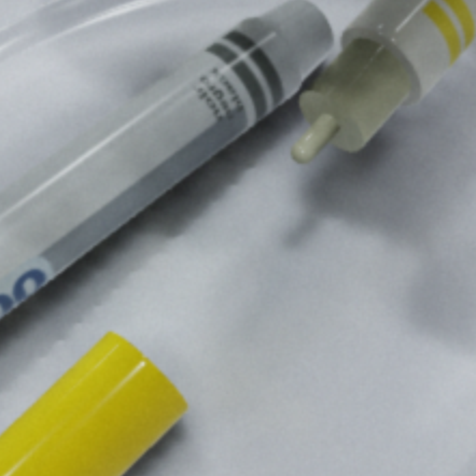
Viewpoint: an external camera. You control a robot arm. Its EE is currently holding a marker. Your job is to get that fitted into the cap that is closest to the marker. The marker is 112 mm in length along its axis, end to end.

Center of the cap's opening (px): (149, 370)
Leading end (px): (295, 160)
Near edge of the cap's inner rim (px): (155, 366)
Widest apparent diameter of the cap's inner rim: 107 px
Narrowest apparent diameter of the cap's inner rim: 14 px
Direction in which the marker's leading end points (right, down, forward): [-0.57, 0.72, -0.40]

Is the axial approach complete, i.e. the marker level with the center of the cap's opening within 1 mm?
No
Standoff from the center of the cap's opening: 32 mm
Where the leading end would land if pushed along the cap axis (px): (117, 328)

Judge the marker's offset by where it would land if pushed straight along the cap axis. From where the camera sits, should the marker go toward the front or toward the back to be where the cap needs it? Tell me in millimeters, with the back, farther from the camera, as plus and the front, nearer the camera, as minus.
+7 mm

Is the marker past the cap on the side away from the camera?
No

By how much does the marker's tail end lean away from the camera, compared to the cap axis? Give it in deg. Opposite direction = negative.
+4.8

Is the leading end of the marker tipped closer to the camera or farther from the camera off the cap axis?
Closer

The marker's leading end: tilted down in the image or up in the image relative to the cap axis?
Down

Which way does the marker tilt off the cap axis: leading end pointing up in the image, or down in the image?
Down

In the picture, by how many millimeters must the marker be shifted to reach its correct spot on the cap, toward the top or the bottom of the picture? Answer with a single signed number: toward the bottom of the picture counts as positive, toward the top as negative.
+7 mm
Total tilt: 6.1°
